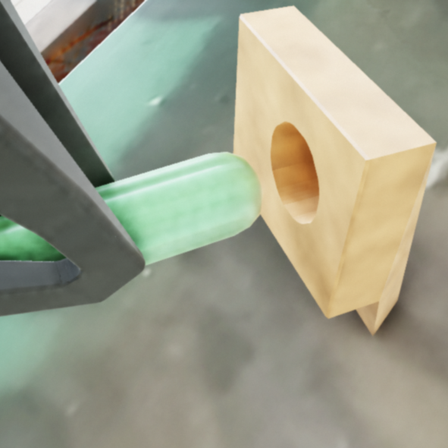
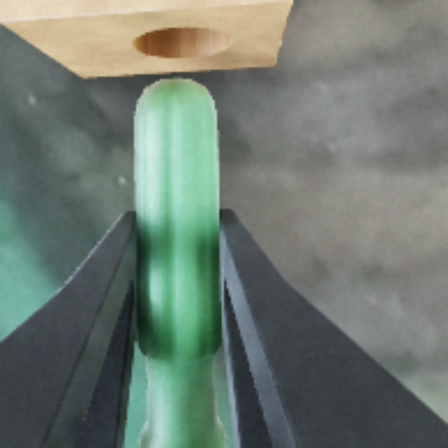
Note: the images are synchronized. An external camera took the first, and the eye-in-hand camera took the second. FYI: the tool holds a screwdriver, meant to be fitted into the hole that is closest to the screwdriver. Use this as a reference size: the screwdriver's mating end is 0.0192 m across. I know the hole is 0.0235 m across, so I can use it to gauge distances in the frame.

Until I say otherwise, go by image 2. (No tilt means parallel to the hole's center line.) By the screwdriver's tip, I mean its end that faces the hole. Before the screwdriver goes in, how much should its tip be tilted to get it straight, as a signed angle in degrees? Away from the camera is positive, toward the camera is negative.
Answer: +6.0°
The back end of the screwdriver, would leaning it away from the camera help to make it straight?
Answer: No
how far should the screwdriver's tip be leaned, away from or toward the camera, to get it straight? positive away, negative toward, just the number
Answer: +6.0°
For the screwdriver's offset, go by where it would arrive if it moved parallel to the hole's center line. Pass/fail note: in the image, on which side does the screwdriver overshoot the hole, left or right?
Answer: Left
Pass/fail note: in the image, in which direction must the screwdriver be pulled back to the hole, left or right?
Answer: Right
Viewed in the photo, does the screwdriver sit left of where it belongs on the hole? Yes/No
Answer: Yes
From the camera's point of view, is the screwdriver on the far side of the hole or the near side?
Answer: The far side
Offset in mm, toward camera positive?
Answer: -2.7 mm
